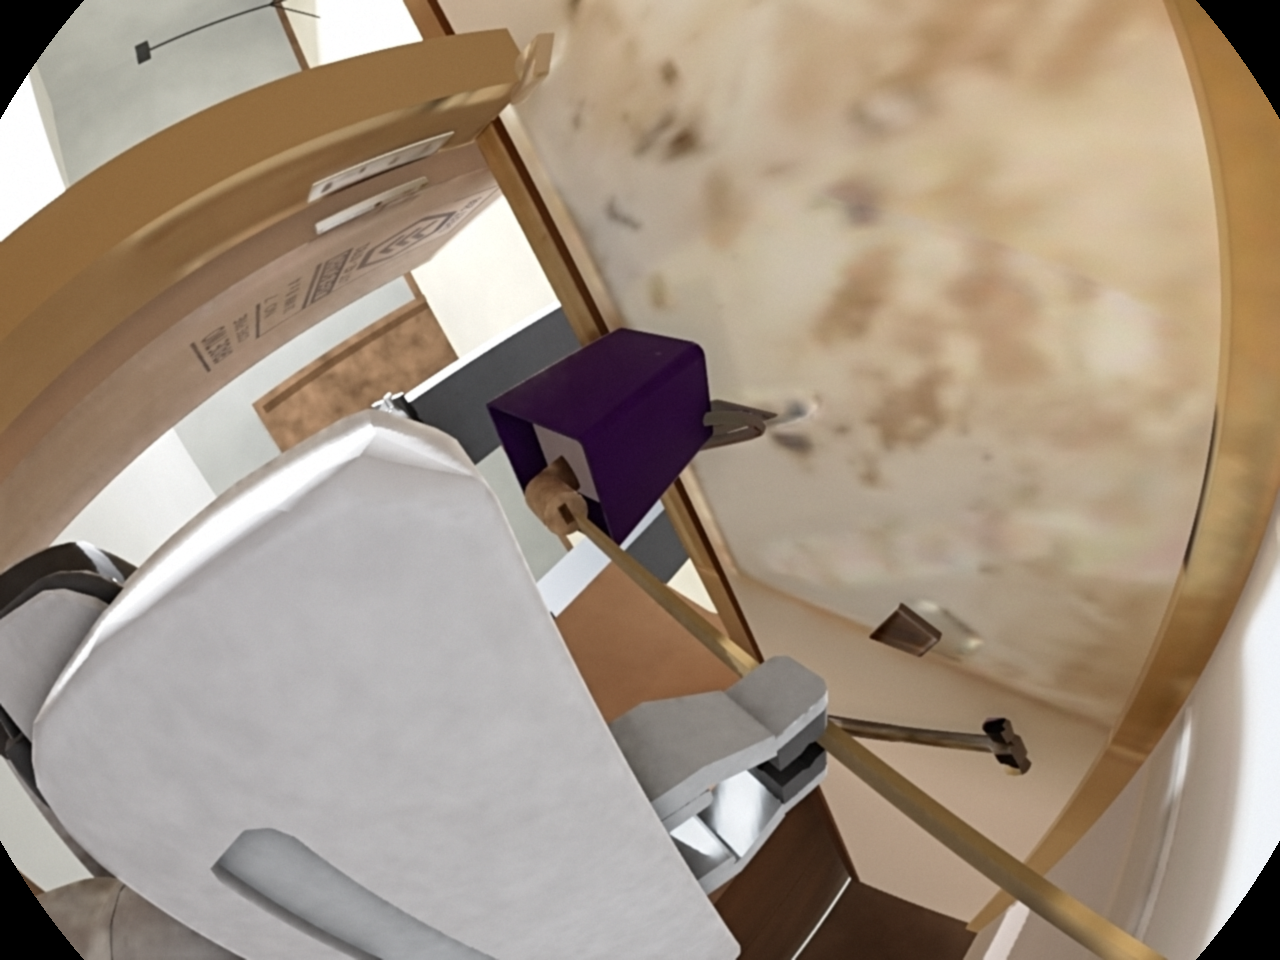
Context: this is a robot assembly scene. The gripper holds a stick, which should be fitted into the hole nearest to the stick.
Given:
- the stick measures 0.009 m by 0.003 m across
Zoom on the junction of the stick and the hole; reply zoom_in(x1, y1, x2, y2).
zoom_in(500, 470, 600, 570)
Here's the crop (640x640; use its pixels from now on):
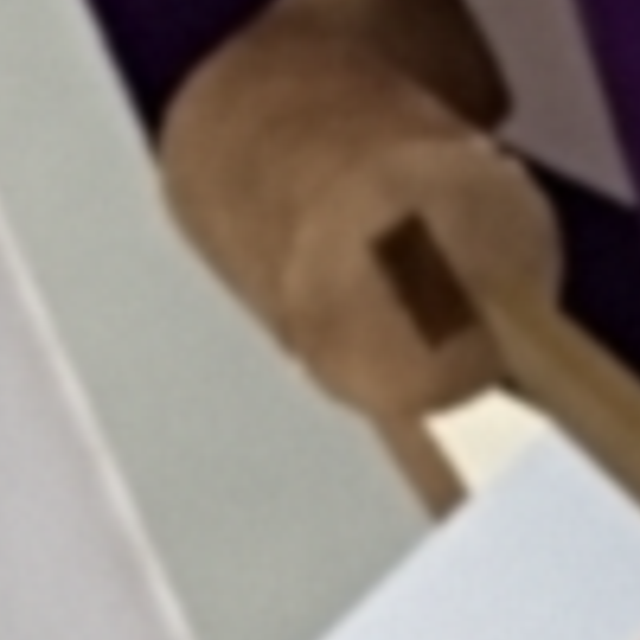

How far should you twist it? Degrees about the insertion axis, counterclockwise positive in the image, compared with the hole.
+8

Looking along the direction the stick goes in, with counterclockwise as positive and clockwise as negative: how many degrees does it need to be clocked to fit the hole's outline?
8°

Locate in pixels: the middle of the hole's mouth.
(423, 281)

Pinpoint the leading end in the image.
(516, 333)

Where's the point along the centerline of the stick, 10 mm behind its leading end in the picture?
(568, 381)

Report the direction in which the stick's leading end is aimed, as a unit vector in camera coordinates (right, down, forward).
[-0.47, -0.26, 0.84]

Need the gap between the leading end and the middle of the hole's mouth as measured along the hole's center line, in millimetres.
12 mm

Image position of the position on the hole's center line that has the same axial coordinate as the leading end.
(479, 331)

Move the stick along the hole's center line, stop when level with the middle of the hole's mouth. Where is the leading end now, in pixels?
(459, 283)
